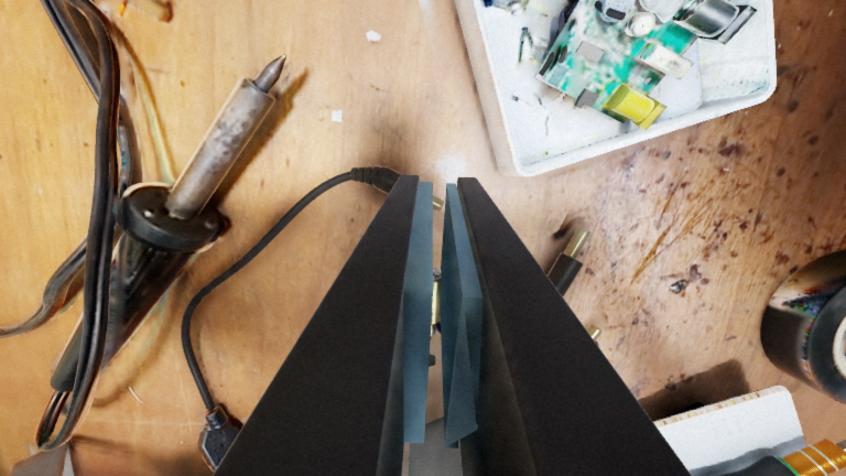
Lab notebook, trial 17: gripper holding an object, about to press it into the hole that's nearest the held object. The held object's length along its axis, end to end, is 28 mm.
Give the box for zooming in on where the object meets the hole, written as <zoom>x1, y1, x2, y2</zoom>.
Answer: <zoom>370, 230, 540, 400</zoom>
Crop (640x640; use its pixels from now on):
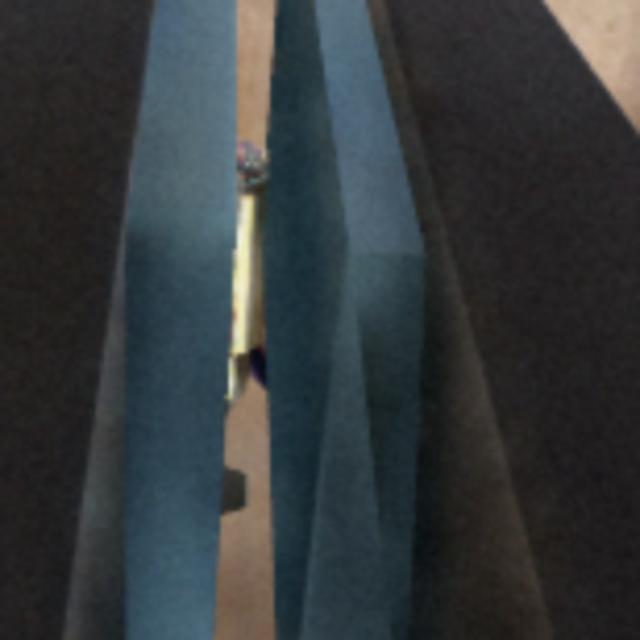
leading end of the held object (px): (228, 406)
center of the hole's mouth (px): (203, 487)
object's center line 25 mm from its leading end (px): (240, 194)
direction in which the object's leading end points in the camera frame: [-0.01, 0.78, 0.63]
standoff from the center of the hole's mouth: 3.3 mm
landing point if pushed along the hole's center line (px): (226, 442)
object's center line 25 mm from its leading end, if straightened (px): (245, 110)
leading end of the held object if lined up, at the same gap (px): (205, 449)
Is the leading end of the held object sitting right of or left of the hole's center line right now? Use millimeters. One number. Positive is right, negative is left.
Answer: 1.6
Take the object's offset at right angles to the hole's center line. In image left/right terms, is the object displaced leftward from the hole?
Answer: No
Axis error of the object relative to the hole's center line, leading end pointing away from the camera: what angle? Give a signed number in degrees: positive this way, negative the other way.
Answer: 26
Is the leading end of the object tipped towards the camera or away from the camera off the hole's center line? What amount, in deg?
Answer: away, 26°
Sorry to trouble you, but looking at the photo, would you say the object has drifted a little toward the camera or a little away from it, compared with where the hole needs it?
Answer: away
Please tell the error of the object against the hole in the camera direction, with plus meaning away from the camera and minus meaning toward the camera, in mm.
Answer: +5.9 mm
